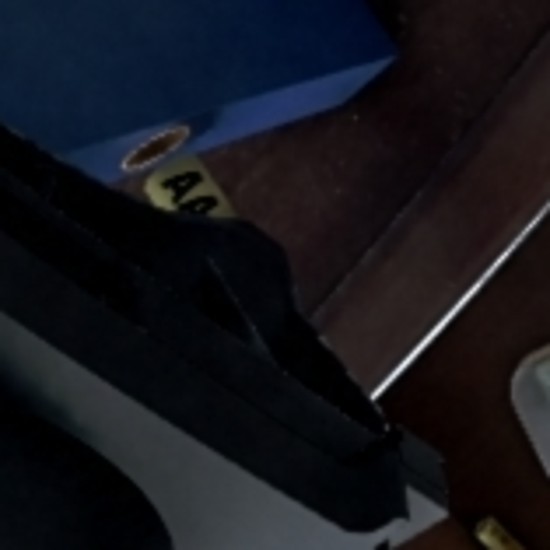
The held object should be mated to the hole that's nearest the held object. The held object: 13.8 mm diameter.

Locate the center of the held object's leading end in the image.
(170, 171)
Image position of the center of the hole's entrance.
(155, 148)
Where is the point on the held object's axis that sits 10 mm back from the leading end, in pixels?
(193, 206)
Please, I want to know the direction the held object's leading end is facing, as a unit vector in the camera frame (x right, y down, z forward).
[-0.52, -0.78, 0.33]
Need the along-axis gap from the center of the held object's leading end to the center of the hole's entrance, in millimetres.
5.8 mm
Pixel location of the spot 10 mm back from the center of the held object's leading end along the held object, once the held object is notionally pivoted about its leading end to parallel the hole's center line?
(192, 209)
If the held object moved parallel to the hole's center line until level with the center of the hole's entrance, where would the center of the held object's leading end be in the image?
(157, 150)
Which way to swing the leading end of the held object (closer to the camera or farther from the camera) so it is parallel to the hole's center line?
Closer
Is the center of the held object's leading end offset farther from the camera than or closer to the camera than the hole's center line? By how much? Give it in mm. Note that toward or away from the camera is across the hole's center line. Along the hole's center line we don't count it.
Hard to tell from this view: probably between 6.0 mm closer and 8.0 mm farther. A closer look or another angle would help.
